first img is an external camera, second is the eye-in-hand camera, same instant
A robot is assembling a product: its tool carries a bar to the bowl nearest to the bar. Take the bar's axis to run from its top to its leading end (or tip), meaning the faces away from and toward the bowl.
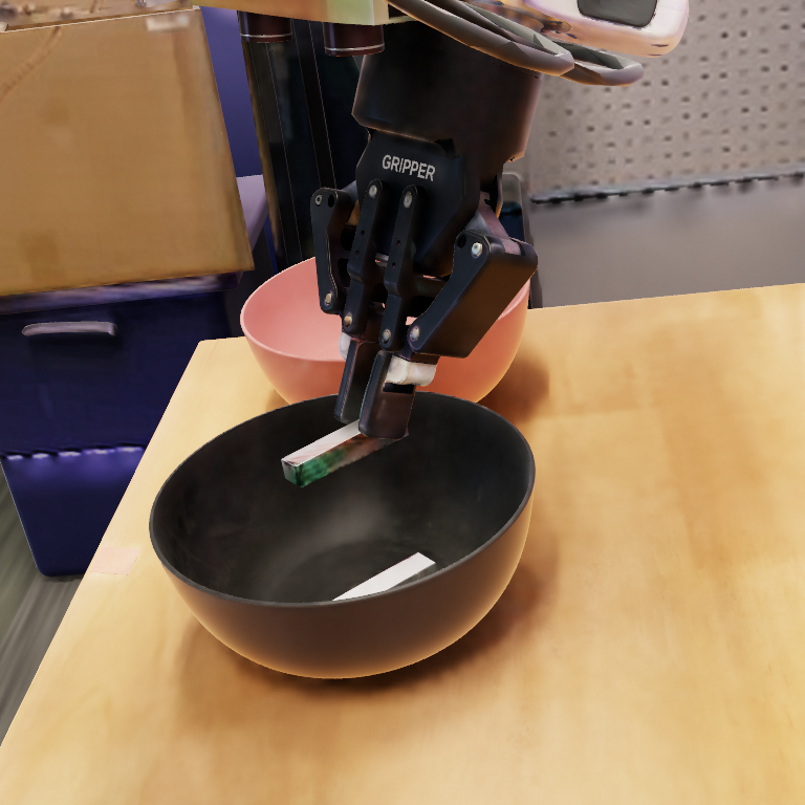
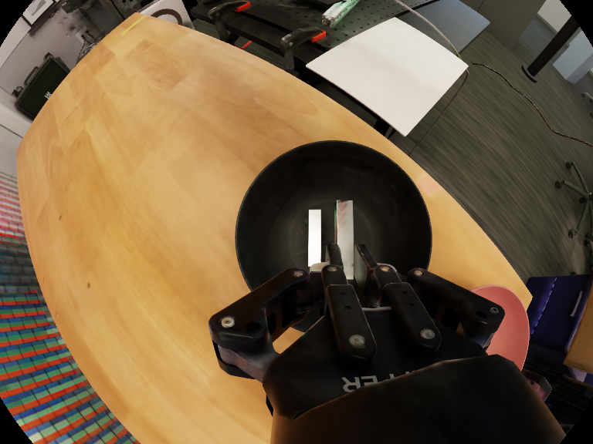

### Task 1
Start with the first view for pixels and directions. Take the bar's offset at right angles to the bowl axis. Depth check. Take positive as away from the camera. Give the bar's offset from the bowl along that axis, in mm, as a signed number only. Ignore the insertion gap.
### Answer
+5.0

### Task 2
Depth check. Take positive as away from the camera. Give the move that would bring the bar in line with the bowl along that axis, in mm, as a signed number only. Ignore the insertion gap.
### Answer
-5.0

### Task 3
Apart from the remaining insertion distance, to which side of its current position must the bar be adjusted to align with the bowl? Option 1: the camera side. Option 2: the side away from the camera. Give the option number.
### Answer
1

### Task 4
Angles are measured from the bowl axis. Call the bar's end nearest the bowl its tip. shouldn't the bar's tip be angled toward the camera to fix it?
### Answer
no

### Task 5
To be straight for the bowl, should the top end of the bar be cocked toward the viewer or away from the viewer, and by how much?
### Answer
Toward the viewer, 2°

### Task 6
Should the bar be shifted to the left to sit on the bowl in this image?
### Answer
Yes
